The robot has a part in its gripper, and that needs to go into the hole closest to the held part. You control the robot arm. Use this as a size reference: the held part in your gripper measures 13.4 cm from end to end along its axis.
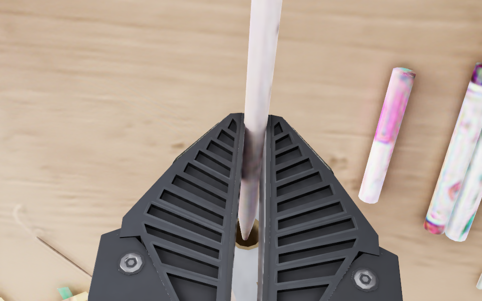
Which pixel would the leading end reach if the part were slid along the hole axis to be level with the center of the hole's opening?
[245, 238]

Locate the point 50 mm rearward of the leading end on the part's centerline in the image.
[251, 167]

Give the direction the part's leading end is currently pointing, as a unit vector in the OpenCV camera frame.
[-0.03, 0.57, 0.82]

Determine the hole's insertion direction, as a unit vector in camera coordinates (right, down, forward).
[-0.05, 0.58, 0.82]

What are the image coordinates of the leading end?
[245, 237]

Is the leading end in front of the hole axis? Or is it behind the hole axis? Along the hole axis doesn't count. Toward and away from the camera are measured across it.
In front

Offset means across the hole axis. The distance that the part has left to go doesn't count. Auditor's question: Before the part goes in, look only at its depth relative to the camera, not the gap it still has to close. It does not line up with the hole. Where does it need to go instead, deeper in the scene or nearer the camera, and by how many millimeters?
Deeper in the scene, 2.4 mm

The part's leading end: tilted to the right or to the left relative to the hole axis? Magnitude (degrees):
Right, 1°

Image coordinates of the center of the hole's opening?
[246, 232]
